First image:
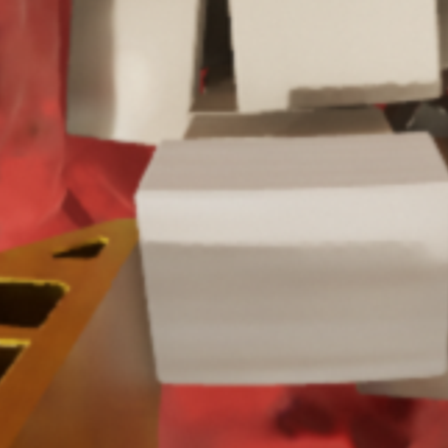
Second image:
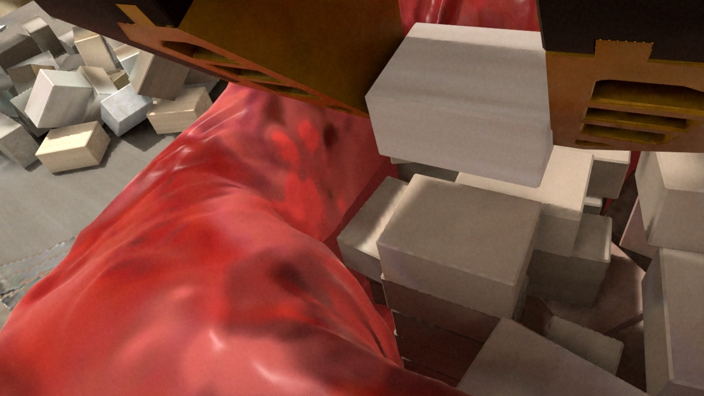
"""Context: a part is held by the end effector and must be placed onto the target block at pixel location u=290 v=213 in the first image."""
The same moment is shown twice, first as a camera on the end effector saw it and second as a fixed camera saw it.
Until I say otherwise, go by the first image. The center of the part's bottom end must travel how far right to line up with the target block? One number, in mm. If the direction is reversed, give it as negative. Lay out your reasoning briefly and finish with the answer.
Leading end at (297, 228), target block at (290, 213)
Gap along the axis ≈ 24.7 mm
Pushed straight on, it lands at (294, 171)
Its miss has a component of 5.7 px right
Scale that way ≈ 6.02 px/mm
Offset = 5.7 / 6.02 = 0.9 mm
Final answer: -0.9
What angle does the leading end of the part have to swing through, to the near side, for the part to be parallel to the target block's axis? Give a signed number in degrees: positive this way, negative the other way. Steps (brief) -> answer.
If it were straight, the part would be seen about 23° from end-on
It's seen about 27° from end-on
Its rear end leans 27 - 23 = 4° to the far side, so its leading end points to the near side
Final answer: -4
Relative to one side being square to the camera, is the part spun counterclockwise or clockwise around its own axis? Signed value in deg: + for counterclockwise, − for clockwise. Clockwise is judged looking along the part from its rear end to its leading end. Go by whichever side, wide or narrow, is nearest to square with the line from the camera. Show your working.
Across its leading end, its midline runs from (167, 229) to (428, 222)
Square to the camera, that would run from (166, 228) to (428, 223)
So it's rolled about 1° counterclockwise
Final answer: 1
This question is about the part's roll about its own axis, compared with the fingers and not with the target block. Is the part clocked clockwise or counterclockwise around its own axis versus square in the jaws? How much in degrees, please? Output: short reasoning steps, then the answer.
Across its leading end, its midline runs from (167, 229) to (428, 222)
Square in the fingers, that would run from (167, 232) to (428, 219)
So it's rolled about 1° clockwise
Final answer: 1 degree clockwise
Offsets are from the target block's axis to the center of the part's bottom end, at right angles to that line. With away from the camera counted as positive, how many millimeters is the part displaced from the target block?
-7.5 mm
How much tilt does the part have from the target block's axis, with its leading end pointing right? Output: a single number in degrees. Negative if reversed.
1
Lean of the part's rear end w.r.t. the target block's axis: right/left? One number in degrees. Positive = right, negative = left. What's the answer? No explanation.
-1
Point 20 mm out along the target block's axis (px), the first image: (292, 263)
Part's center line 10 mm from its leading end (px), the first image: (298, 265)
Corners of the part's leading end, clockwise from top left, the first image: (158, 137), (430, 130), (425, 304), (175, 312)
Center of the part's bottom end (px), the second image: (472, 129)
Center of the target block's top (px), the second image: (458, 221)
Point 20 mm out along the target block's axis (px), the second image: (457, 165)
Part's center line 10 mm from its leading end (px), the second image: (471, 94)
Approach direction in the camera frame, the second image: [0.17, 0.67, 0.72]
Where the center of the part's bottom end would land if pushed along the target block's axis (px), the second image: (471, 201)
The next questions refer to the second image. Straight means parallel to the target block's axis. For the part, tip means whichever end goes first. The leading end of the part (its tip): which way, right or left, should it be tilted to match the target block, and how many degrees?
Left, 2°
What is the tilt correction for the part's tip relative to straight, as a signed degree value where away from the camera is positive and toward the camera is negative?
-4°
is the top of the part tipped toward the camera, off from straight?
yes
